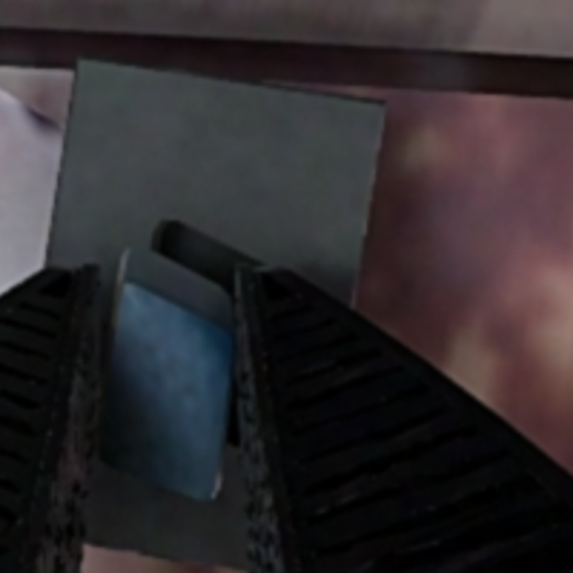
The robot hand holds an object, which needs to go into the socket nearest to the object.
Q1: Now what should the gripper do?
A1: Swing the object's rear end 4.6 deg left and 12.8 deg up in the image, pivoting on its leading end. Shift the object 3.8 mm right. Then guide it straight in.
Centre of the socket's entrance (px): (212, 342)
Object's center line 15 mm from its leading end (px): (168, 393)
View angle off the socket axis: 5.7 deg
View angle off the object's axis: 17.2 deg
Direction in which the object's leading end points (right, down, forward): [0.01, -0.23, 0.97]
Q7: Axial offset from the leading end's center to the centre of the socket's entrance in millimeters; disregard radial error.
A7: Can't tell exactly when looking along the axis: roughly 0 to 13 mm. A side view would settle it.
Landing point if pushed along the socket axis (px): (177, 340)
